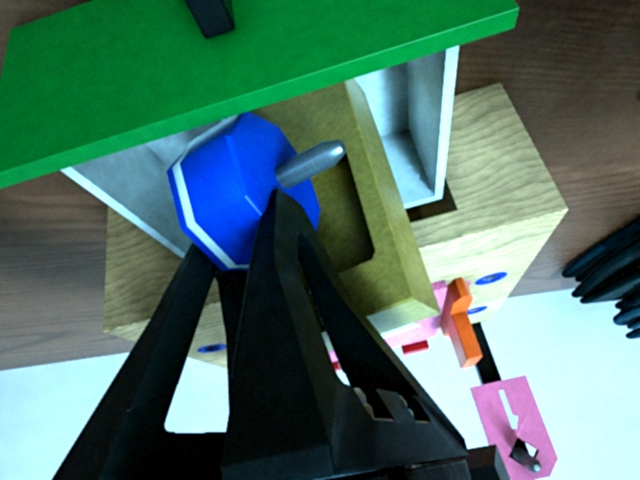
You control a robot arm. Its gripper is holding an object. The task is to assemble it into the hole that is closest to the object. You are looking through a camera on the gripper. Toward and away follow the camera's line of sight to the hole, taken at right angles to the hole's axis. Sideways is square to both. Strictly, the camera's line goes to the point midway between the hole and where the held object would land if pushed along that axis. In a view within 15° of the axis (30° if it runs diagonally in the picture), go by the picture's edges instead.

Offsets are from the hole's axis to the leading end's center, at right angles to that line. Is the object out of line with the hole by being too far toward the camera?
No

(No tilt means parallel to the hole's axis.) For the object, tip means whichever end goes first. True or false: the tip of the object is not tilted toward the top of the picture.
False

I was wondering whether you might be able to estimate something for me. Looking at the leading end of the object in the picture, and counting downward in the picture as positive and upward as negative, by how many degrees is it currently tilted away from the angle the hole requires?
-10°

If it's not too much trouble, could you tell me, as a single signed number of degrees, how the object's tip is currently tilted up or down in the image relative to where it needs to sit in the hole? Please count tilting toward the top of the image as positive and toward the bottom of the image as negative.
+10°

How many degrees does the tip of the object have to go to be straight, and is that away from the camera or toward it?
12°, toward the camera

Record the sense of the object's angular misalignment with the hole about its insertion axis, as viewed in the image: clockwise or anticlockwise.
clockwise

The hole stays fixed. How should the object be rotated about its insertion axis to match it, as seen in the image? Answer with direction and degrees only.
counterclockwise 2 degrees

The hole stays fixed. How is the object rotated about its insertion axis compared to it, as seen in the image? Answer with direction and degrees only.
clockwise 2 degrees
